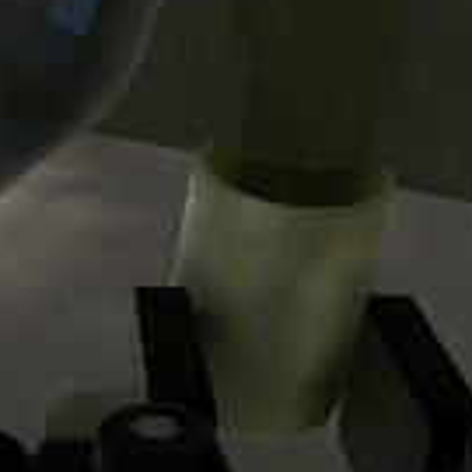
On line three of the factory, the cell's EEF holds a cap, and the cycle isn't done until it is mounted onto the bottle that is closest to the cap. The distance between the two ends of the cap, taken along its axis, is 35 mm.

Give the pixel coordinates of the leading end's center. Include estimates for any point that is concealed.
(295, 165)
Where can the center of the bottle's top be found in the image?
(298, 145)
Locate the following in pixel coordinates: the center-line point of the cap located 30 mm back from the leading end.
(257, 363)
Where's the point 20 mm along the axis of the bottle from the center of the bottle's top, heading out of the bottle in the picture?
(275, 295)
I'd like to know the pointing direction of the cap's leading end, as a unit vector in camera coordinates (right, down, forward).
[0.04, -0.82, -0.57]
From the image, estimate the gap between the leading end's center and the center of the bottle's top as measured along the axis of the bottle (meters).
0.0027 m
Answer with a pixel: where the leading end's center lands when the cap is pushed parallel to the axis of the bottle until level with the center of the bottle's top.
(299, 144)
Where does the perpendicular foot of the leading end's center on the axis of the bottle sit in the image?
(295, 165)
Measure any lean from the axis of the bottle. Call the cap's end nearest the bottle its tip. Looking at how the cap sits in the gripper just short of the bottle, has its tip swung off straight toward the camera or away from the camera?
Its tip has swung 9° toward the camera.
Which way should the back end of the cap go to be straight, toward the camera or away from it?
Toward the camera, by 9°.
